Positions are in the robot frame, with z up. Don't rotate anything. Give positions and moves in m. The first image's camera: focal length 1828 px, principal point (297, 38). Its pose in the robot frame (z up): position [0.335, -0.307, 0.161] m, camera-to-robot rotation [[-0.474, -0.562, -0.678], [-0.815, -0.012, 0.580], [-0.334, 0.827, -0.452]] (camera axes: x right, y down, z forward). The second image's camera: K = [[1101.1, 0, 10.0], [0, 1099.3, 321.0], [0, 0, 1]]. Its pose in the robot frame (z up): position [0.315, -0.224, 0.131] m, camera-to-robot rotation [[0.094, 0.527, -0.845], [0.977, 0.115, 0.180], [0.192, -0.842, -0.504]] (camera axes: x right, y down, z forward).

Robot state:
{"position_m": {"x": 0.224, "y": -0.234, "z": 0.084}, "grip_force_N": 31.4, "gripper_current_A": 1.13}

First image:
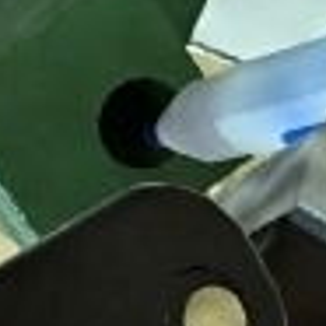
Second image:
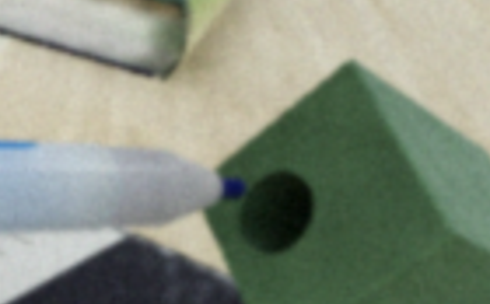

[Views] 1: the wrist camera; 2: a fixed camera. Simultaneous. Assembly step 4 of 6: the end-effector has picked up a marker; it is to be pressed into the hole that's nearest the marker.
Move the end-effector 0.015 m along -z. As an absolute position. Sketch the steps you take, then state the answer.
Now at {"x": 0.224, "y": -0.234, "z": 0.084}
Move by {"x": 0.000, "y": 0.000, "z": -0.015}
x: 0.224 + 0.000 = 0.224
y: -0.234 + 0.000 = -0.234
z: 0.084 - 0.015 = 0.069
Final answer: {"x": 0.224, "y": -0.234, "z": 0.069}
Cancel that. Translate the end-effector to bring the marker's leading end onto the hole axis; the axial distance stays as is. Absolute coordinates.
{"x": 0.222, "y": -0.235, "z": 0.083}
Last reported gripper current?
1.13 A
